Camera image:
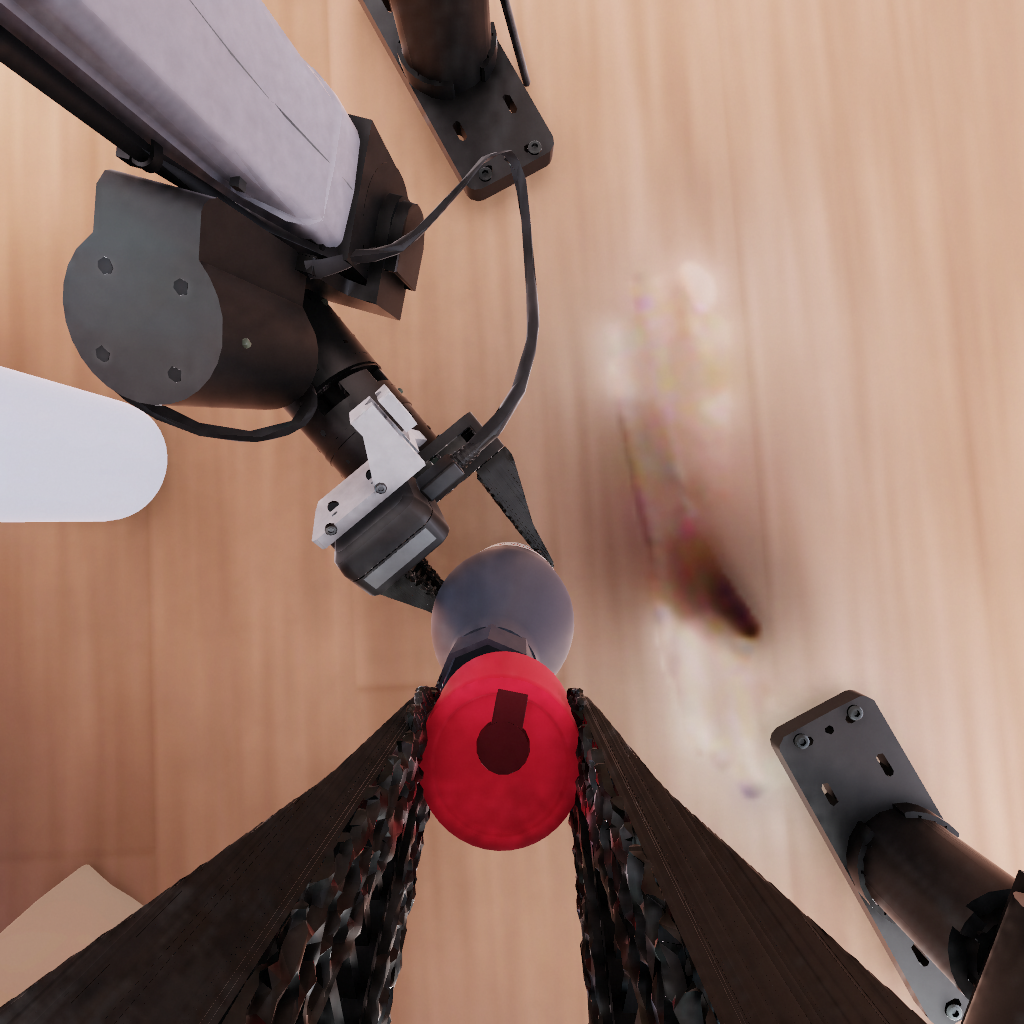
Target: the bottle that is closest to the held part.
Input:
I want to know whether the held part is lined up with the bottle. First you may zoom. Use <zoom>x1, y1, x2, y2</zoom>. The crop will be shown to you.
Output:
<zoom>390, 620, 690, 920</zoom>
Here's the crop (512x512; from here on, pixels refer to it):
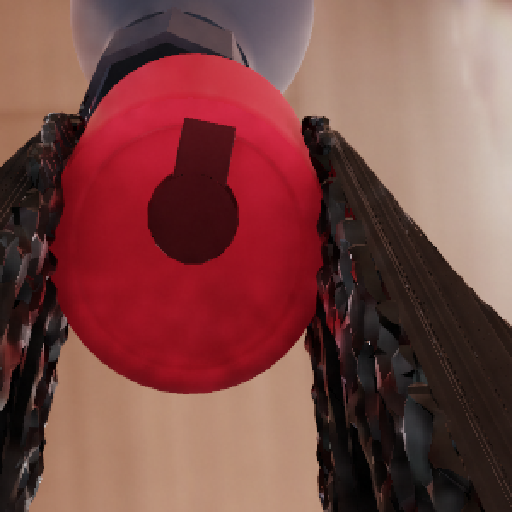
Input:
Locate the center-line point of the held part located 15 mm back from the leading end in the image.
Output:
(189, 227)
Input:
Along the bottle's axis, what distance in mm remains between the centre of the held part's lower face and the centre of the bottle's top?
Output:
2.8 mm
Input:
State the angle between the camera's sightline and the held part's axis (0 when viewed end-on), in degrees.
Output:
23°
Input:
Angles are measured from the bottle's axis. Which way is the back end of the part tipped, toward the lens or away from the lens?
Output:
Toward the lens
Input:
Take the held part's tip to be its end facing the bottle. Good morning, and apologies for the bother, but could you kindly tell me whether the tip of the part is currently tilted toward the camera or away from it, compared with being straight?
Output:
Away
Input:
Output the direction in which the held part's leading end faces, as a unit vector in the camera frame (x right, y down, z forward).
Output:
[0.02, 0.08, 1.00]
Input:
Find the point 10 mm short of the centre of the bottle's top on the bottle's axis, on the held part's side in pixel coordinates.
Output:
(159, 159)
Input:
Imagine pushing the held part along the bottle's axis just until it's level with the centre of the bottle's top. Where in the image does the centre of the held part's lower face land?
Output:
(195, 161)
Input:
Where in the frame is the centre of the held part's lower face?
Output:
(194, 171)
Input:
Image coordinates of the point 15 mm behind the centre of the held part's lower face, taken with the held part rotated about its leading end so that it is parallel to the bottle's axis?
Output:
(188, 232)
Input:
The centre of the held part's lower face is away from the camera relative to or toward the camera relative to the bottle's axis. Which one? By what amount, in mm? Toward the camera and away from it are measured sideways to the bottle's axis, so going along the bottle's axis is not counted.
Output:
Away, 4.1 mm
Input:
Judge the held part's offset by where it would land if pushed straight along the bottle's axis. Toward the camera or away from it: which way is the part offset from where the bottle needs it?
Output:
Away
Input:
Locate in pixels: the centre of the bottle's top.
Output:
(166, 127)
